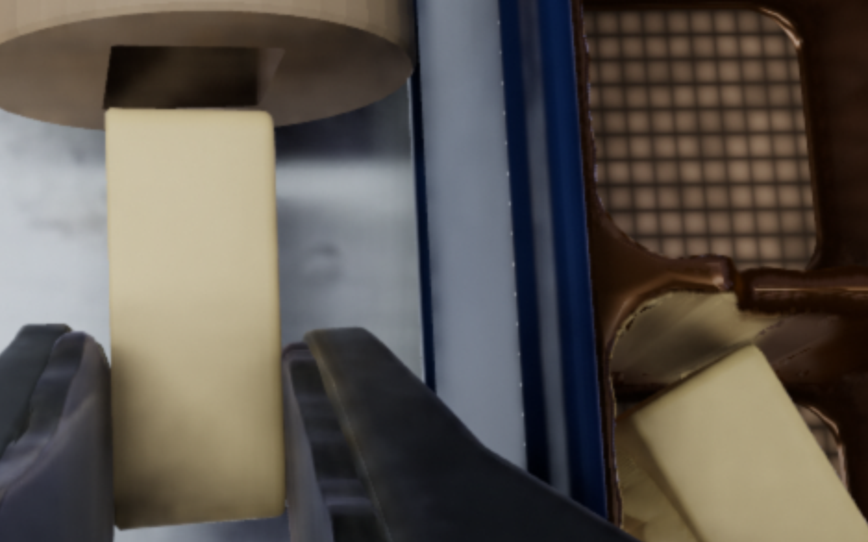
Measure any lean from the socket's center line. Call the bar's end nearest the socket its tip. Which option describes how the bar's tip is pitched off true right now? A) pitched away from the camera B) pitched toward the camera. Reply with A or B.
B
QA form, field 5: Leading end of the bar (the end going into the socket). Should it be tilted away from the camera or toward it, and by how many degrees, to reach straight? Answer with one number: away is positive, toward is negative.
7°
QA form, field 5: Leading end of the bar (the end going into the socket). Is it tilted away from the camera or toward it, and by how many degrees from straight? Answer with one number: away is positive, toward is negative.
-7°
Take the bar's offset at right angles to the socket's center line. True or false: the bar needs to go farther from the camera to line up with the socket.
True
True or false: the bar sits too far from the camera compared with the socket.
False
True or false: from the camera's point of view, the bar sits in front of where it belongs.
True
